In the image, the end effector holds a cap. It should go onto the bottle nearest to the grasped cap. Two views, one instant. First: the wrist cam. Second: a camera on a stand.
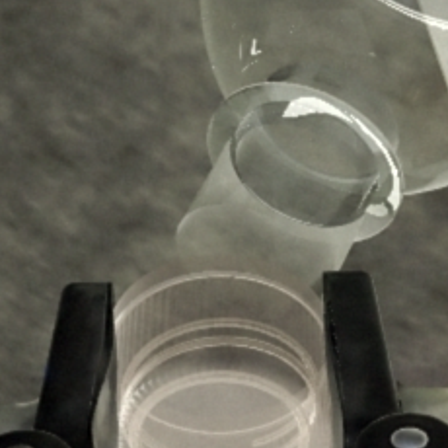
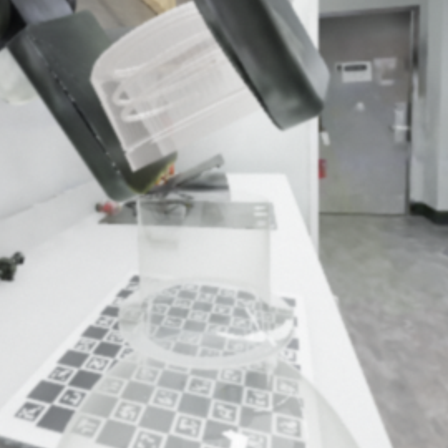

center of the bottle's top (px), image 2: (204, 301)

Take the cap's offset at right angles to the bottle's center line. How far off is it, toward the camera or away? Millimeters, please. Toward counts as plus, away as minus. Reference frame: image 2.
-2.9 mm
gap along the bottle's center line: 30.4 mm
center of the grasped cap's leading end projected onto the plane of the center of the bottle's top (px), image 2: (212, 295)
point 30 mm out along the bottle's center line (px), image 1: (219, 322)
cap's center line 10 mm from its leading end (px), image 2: (185, 85)

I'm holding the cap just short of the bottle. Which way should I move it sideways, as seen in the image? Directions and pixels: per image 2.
Left.

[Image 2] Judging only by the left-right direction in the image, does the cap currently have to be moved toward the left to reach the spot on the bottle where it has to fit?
Yes
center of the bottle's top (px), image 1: (298, 175)
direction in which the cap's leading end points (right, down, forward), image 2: [0.44, 0.90, -0.03]
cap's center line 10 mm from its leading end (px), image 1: (220, 390)
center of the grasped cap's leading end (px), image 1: (219, 339)

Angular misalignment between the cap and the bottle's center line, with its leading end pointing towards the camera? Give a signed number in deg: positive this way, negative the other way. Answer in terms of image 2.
3.2

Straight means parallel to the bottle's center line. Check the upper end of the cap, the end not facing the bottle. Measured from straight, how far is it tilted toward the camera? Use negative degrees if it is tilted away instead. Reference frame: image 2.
-3.2°
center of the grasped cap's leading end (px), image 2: (209, 134)
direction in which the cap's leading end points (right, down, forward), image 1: [-0.04, -0.63, 0.77]
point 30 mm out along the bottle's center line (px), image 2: (200, 137)
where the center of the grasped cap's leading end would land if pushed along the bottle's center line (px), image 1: (298, 190)

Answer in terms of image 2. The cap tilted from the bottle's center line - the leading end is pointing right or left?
right

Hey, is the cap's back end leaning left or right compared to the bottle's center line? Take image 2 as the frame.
left

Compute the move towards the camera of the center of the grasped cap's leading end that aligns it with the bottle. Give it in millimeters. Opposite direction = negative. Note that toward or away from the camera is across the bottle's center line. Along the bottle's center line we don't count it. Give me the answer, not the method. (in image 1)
3.1

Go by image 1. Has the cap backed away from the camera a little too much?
Yes
